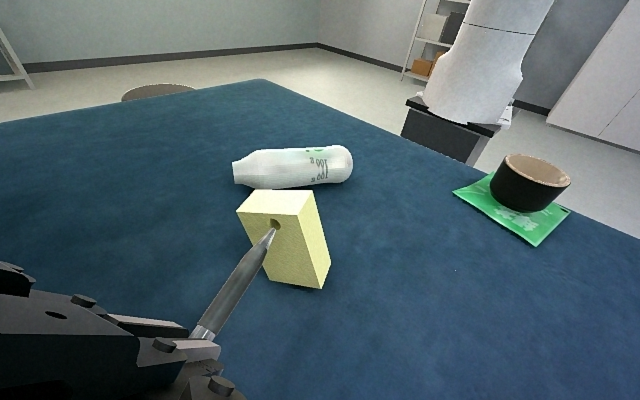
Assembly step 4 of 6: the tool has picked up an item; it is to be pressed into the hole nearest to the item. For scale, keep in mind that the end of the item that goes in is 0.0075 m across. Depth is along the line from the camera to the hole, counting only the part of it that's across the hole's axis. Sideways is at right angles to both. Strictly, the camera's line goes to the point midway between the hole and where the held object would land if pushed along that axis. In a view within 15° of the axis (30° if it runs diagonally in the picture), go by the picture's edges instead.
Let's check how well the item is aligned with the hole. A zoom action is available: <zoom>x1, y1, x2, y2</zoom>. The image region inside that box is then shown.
<zoom>230, 210, 330, 310</zoom>
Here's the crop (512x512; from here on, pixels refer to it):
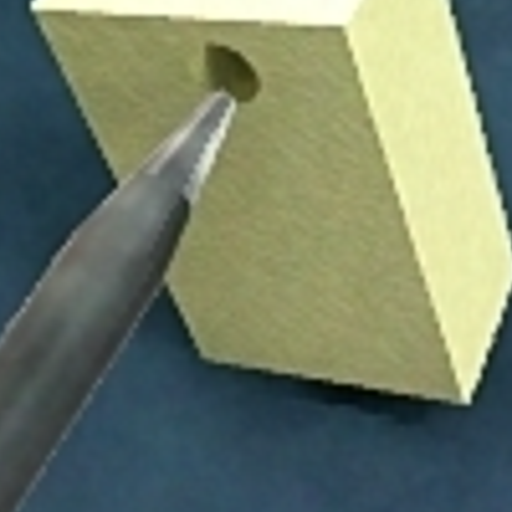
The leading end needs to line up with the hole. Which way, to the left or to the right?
left
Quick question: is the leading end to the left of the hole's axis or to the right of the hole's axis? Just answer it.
right
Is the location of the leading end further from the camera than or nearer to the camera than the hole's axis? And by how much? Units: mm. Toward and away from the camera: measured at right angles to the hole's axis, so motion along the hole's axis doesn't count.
3.6 mm nearer
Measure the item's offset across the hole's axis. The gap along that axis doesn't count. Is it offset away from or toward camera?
Toward
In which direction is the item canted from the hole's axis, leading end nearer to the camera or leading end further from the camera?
nearer
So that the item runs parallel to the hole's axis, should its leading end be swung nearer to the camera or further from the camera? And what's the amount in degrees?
7 degrees further
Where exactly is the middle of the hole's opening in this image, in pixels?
(223, 73)
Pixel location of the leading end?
(224, 99)
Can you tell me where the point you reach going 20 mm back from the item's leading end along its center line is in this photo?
(122, 252)
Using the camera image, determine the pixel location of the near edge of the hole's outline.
(237, 52)
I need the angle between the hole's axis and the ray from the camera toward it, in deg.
52
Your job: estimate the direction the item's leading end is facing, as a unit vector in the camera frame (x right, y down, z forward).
[0.37, -0.66, 0.66]
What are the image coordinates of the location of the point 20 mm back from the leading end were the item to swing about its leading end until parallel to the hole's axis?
(128, 242)
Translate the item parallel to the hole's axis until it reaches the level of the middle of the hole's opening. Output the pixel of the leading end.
(247, 64)
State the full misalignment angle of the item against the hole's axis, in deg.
7
